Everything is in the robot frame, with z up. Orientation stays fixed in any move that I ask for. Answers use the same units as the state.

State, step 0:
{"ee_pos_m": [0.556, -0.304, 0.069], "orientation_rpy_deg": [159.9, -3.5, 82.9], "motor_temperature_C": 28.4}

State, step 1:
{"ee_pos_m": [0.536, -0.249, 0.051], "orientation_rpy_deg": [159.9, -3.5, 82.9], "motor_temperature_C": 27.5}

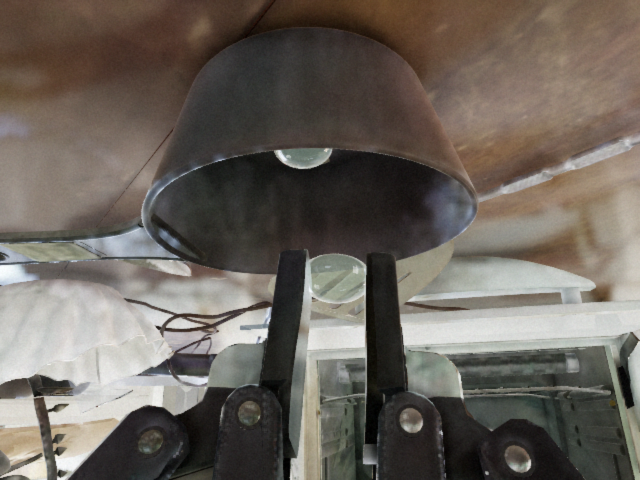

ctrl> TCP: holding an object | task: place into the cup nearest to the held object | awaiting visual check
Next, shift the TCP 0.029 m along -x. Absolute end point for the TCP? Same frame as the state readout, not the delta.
[0.507, -0.249, 0.051]

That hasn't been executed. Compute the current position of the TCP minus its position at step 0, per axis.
[-0.020, 0.055, -0.018]
